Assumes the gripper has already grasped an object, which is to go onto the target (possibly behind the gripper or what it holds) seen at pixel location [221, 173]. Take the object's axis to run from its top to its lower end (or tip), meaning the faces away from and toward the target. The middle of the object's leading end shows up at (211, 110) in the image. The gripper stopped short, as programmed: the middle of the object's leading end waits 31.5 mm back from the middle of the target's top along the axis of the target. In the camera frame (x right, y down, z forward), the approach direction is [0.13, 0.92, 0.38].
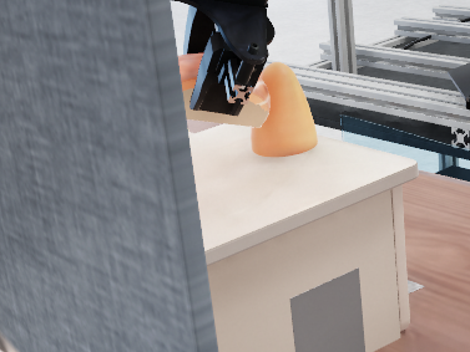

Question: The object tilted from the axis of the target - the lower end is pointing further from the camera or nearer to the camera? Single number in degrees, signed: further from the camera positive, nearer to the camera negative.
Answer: 14
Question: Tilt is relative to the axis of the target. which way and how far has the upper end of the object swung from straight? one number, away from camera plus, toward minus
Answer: -14°
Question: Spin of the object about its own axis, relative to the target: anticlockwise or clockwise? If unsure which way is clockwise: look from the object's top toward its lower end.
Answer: clockwise
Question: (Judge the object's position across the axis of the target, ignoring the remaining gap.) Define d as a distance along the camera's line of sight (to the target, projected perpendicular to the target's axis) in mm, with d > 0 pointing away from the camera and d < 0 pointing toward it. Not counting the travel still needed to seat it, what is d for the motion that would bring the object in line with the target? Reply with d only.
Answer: -11
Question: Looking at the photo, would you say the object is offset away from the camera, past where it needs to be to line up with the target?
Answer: Yes
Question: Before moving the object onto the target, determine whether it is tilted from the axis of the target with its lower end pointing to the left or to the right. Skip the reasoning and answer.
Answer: left
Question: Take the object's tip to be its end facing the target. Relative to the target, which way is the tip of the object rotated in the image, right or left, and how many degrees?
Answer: Left, 21 degrees
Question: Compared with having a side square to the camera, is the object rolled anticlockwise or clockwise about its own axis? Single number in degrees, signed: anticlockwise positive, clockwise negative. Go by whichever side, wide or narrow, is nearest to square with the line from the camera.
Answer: 19
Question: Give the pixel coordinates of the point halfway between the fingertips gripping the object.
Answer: (205, 87)
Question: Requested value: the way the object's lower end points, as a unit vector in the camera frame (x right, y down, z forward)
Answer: [-0.23, 0.79, 0.57]
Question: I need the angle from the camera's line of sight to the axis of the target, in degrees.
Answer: 70
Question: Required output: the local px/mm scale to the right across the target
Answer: 1.9
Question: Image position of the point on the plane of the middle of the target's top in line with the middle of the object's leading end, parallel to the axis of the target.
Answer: (218, 166)
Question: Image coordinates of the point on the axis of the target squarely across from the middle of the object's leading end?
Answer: (214, 115)
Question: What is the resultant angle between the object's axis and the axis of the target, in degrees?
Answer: 25
